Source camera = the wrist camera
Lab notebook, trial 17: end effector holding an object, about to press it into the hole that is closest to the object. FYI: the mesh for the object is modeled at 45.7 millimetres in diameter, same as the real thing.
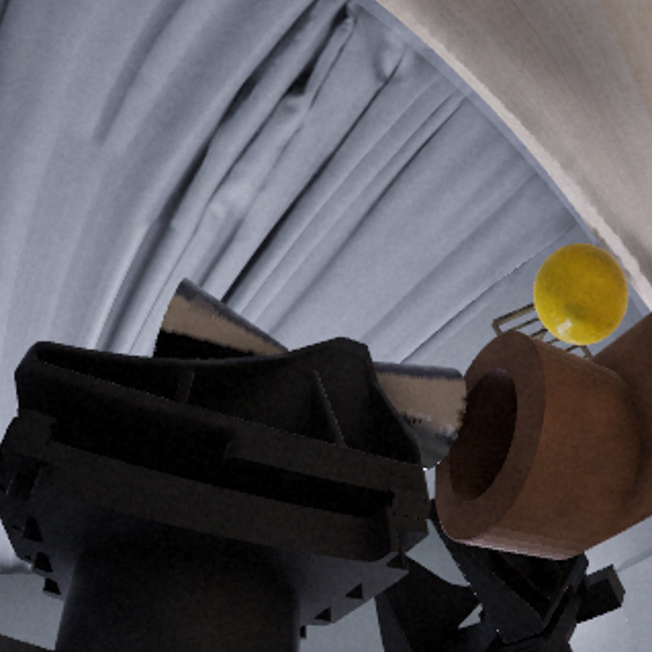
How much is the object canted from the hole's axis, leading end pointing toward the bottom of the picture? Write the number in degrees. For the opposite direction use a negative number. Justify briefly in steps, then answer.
Leading end at [435, 418]
50 mm back along its center line: [326, 380]
If it were straight, that would be at [322, 385]
The difference has a component of 5.4 px toward the top of the picture
At about 2.53 px/mm, that's 5.4 / 2.53 = 2.1 mm
Its tail end leans asin(2.1 / 50) = 2° that way, so its leading end points toward the bottom of the picture
Final answer: 2

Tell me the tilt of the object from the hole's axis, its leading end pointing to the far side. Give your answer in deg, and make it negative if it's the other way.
9

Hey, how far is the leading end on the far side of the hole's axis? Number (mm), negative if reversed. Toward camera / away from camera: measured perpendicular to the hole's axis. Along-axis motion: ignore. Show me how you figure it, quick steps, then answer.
Leading end at [435, 418], hole at [479, 434]
Gap along the axis ≈ 8.2 mm
Pushed straight in, it lands at [452, 423]
Its miss has a component of 28.5 px to the far side
Scale that way ≈ 0.98 px/mm
Offset = 28.5 / 0.98 = 29.1 mm
Final answer: 29.1
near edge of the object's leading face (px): [462, 426]
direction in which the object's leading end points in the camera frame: [0.91, 0.31, 0.29]
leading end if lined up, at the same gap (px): [460, 428]
